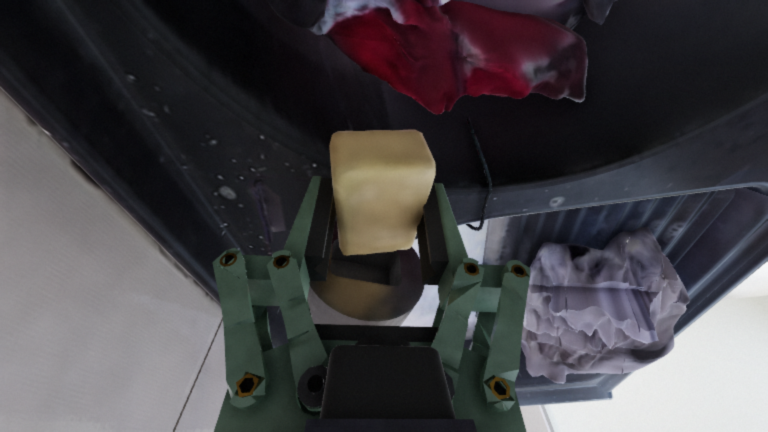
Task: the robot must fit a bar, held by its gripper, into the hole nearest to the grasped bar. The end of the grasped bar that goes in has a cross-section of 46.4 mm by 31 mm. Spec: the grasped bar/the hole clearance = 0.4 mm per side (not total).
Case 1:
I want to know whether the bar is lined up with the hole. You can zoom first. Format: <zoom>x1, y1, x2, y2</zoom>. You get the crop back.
<zoom>280, 60, 510, 290</zoom>
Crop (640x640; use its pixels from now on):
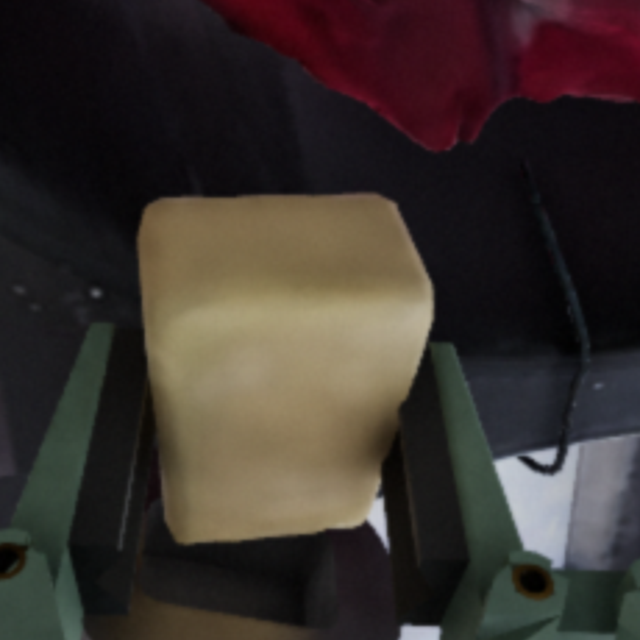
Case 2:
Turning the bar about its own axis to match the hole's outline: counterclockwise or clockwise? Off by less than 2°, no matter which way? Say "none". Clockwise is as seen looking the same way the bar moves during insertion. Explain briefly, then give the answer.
Across its leading end, its midline runs from [170, 498] to [350, 480]
Matched to the hole, that would run from [170, 483] to [352, 494]
So it's rolled about 11° counterclockwise
So: Clockwise
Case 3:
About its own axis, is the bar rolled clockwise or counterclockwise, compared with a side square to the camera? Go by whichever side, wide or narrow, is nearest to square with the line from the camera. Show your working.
Across its leading end, its midline runs from [170, 498] to [350, 480]
Square to the camera, that would run from [171, 479] to [352, 498]
So it's rolled about 14° counterclockwise
So: Counterclockwise
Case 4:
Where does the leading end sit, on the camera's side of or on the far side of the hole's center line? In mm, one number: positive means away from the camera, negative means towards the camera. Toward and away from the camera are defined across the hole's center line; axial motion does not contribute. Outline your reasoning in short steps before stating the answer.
Leading end at [262, 489], hole at [242, 560]
Gap along the axis ≈ 15.3 mm
Pushed straight in, it lands at [245, 531]
Its miss has a component of 28.1 px away from the camera
Scale that way ≈ 3.08 px/mm
Offset = 28.1 / 3.08 = 9.1 mm
So: 9.1
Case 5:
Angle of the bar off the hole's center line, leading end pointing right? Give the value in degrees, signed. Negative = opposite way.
9
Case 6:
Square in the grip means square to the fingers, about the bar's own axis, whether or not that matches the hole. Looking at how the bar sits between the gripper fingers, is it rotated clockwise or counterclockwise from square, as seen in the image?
Counterclockwise
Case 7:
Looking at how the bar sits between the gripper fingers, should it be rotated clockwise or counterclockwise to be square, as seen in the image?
Clockwise
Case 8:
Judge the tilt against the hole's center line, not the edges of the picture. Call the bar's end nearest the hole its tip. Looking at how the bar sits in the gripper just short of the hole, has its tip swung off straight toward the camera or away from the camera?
Its tip has swung 14° away from the camera.
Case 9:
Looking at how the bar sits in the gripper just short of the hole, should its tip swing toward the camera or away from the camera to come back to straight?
Its tip should swing 14° toward the camera.
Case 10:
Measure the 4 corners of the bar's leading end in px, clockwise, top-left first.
[166, 450], [338, 435], [363, 529], [175, 549]
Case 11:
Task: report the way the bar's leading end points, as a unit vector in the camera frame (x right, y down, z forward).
[-0.09, 0.61, 0.79]
